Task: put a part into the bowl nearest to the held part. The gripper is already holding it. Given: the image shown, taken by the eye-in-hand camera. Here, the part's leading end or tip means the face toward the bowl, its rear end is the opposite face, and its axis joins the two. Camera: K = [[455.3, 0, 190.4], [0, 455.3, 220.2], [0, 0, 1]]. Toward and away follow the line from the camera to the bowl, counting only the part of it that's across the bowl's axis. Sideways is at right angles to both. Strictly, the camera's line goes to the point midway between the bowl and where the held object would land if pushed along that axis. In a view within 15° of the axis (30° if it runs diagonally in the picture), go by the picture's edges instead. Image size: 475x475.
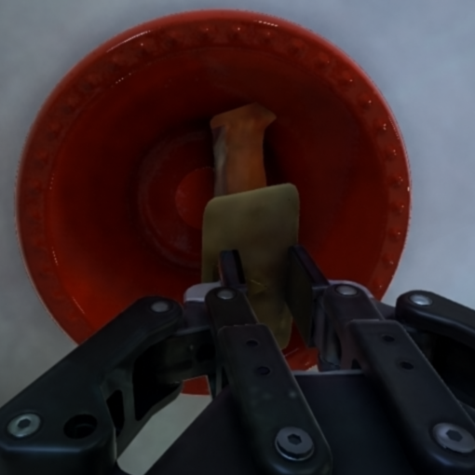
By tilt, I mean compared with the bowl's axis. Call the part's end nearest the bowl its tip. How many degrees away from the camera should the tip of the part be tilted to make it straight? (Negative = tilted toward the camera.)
3°

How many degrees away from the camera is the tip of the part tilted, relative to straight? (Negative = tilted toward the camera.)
-3°

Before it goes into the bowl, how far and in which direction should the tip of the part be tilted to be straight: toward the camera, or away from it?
3° away from the camera

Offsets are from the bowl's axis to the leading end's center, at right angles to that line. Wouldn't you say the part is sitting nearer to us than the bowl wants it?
No

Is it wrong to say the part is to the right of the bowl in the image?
No

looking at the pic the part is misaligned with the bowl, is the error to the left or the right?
to the right
